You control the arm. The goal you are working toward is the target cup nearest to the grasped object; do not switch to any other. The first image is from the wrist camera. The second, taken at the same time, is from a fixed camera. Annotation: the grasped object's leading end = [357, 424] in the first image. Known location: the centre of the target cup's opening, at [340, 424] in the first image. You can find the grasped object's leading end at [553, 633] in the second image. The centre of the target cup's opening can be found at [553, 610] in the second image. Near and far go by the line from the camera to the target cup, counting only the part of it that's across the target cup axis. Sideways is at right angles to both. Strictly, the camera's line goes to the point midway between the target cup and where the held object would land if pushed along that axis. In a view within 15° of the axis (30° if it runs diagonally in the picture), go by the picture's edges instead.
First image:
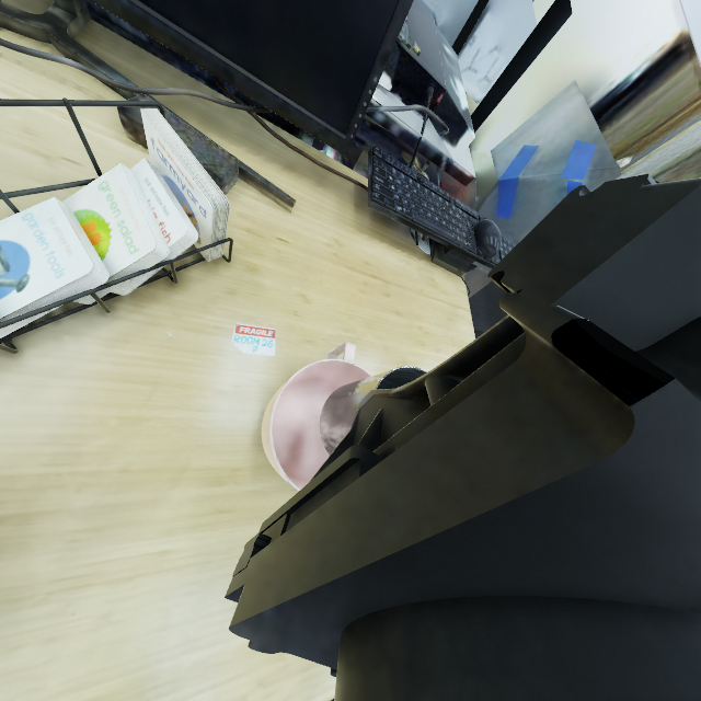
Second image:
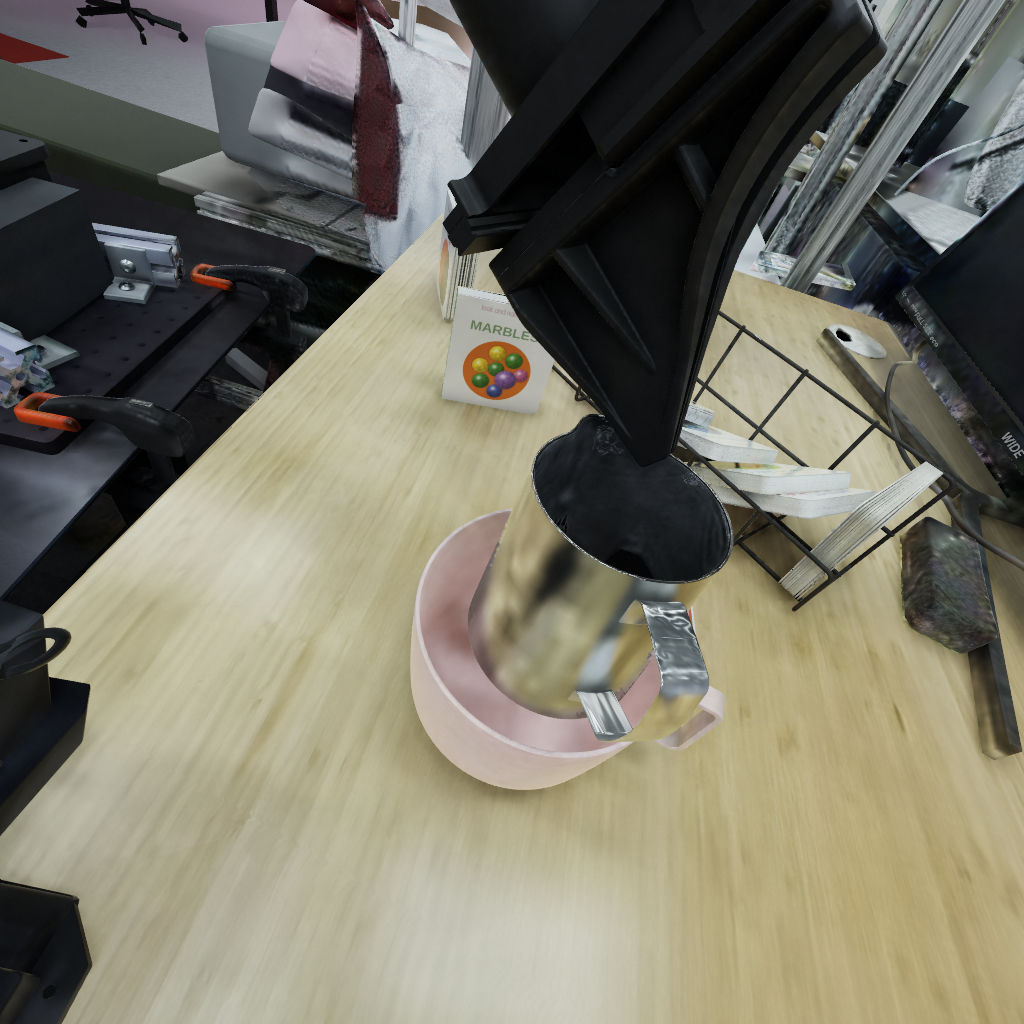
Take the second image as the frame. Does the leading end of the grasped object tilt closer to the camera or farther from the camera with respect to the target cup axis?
closer
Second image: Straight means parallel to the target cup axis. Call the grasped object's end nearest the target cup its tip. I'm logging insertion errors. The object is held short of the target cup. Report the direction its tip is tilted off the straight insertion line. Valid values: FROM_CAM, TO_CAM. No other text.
TO_CAM
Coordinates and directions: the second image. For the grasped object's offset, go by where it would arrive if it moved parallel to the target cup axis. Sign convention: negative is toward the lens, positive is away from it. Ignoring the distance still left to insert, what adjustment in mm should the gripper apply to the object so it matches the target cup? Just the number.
14.0
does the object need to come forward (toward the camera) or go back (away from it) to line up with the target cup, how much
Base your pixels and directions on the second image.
back, 14.0 mm
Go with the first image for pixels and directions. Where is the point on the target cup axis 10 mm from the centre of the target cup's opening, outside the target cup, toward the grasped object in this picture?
[345, 424]
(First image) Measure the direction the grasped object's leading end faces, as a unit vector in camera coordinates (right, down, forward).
[-0.42, 0.31, 0.85]
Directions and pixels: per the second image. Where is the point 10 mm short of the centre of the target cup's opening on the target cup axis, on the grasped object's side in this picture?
[559, 599]
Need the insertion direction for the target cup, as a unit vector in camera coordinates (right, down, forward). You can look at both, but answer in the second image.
[-0.23, 0.64, 0.73]
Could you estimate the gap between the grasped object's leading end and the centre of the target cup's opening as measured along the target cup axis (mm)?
5.5
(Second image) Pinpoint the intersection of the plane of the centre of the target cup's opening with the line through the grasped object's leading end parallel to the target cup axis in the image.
[549, 639]
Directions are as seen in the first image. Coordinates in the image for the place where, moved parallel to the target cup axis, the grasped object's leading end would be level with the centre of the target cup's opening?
[354, 424]
